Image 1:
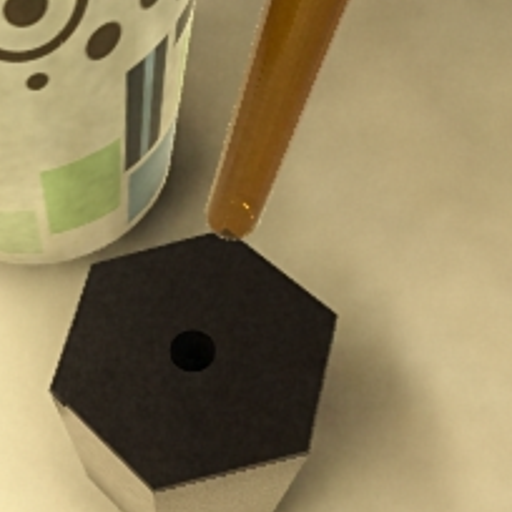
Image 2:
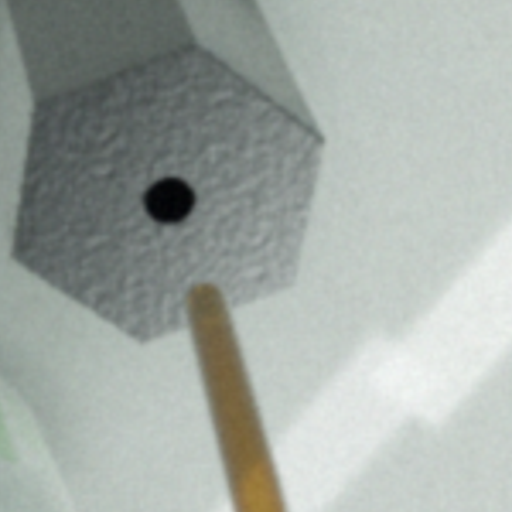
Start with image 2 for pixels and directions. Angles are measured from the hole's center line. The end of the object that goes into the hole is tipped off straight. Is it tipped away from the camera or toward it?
away

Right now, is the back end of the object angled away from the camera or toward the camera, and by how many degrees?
Toward the camera, 7 degrees

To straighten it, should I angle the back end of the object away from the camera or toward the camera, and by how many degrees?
Away from the camera, 7 degrees

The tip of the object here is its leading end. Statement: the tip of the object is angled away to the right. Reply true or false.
true

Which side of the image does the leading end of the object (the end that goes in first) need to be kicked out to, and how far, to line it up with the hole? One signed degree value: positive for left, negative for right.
2°

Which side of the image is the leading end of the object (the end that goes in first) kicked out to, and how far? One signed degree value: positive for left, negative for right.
-2°

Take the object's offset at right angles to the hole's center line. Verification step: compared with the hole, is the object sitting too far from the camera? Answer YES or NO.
NO

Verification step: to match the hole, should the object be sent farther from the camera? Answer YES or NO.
YES
